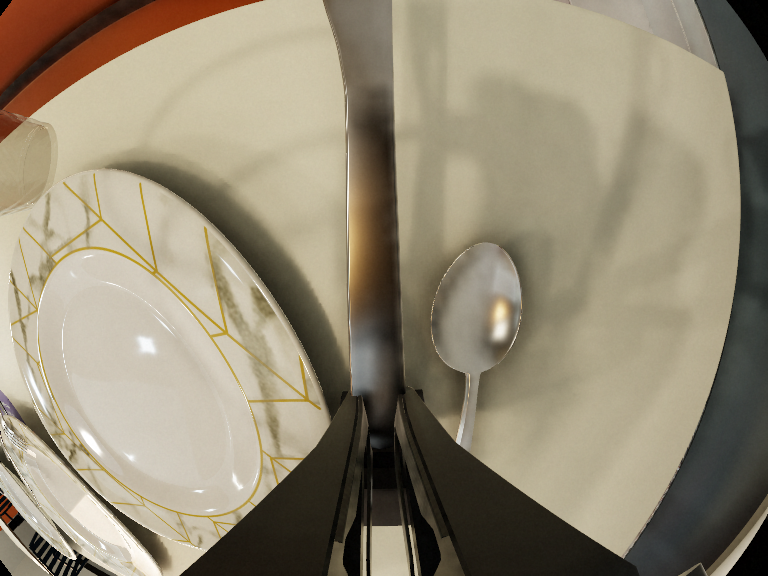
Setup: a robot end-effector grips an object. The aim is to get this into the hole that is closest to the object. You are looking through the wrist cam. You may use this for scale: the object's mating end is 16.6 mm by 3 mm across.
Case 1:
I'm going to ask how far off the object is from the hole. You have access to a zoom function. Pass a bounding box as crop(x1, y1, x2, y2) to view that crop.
crop(280, 270, 500, 490)
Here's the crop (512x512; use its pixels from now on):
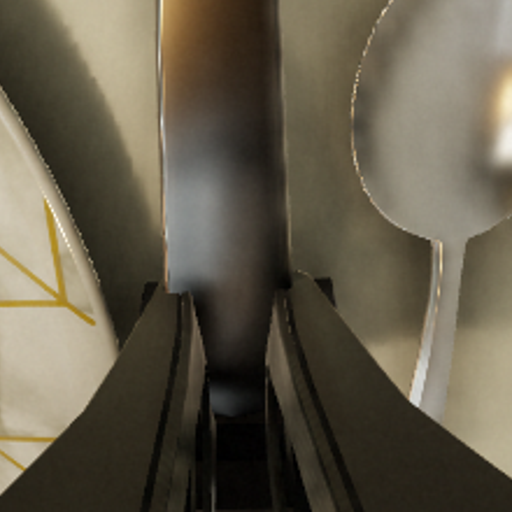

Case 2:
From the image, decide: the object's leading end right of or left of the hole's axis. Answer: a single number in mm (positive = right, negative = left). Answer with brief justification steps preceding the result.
Leading end at [234, 409], hole at [248, 441]
Gap along the axis ≈ 3.1 mm
Pushed straight in, it lands at [235, 424]
Its miss has a component of 11.9 px left
Scale that way ≈ 6.92 px/mm
Offset = 11.9 / 6.92 = 1.7 mm
=> -1.7

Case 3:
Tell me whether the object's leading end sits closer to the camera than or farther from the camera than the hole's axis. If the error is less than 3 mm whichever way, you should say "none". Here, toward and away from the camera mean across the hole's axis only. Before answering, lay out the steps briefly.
Leading end at [234, 409], hole at [248, 441]
Gap along the axis ≈ 3.1 mm
Pushed straight in, it lands at [235, 424]
Its miss has a component of 17.4 px farther from the camera
Scale that way ≈ 4.5 px/mm
Offset = 17.4 / 4.5 = 3.9 mm
=> Farther

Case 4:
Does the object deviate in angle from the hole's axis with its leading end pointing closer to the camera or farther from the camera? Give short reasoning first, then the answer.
If it were straight, the object would be seen about 49° from end-on
It's seen about 37° from end-on
Its tail end leans 49 - 37 = 12° closer to the camera, so its leading end points farther from the camera
=> Farther

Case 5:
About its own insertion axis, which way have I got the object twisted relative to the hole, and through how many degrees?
Counterclockwise, through 3 degrees.

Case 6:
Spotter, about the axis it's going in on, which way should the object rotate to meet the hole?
Clockwise

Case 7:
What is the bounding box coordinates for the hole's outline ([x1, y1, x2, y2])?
[169, 420, 327, 461]

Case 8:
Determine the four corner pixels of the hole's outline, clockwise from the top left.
[174, 423], [322, 420], [327, 458], [169, 461]

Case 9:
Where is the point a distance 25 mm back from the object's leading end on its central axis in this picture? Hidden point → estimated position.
[227, 288]

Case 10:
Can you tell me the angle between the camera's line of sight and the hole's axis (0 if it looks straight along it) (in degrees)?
46

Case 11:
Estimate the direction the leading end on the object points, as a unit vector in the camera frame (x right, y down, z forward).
[0.03, 0.91, 0.42]

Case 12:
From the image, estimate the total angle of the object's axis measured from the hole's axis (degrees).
11
